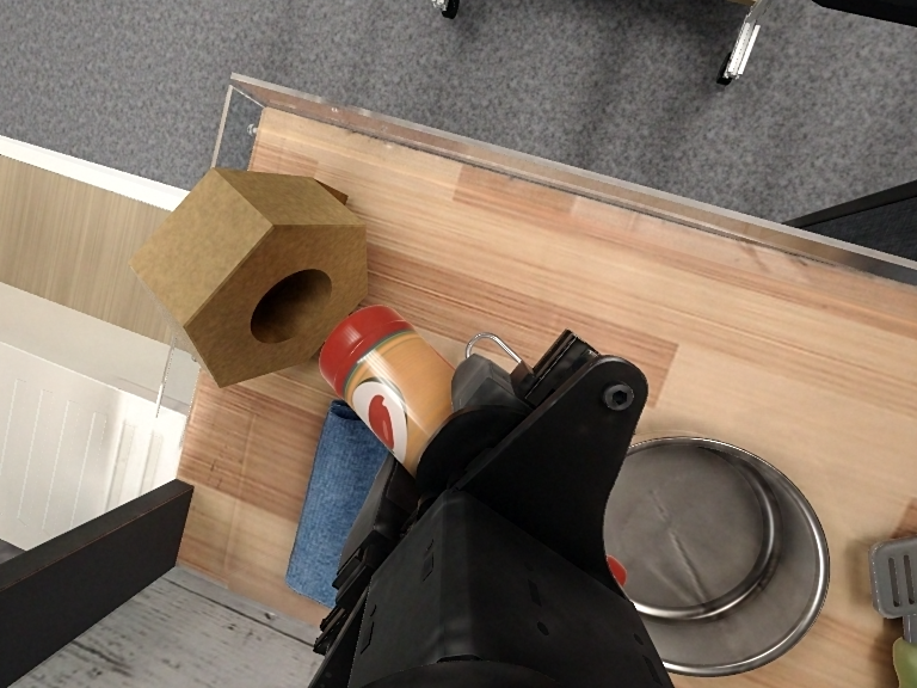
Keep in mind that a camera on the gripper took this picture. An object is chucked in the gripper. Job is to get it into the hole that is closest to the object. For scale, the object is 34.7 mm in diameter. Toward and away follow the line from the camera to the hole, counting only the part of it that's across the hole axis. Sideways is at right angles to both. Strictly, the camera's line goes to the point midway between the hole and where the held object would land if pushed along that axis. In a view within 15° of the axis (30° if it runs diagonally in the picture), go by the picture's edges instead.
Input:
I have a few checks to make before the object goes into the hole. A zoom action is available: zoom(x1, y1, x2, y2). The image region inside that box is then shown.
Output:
zoom(180, 150, 520, 490)
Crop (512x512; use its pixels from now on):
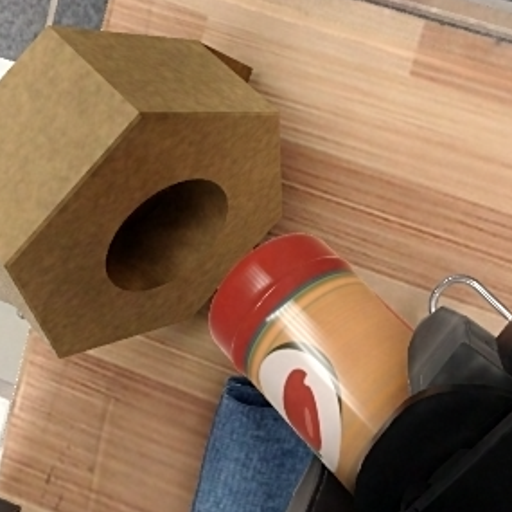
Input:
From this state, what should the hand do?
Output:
Tilt the object's rear end 5° further from the camera, pivoting on its leading end. Move the object 7.9 mm toward the bottom of the picture and 9.5 mm further from the camera. Then slide it straight in.
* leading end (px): (264, 284)
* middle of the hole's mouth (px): (170, 237)
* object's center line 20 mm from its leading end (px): (318, 340)
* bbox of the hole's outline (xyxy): [105, 179, 227, 291]
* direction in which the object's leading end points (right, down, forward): [-0.69, -0.62, 0.38]
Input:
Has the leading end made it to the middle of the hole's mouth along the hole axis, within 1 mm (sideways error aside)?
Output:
no
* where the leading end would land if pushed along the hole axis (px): (178, 200)
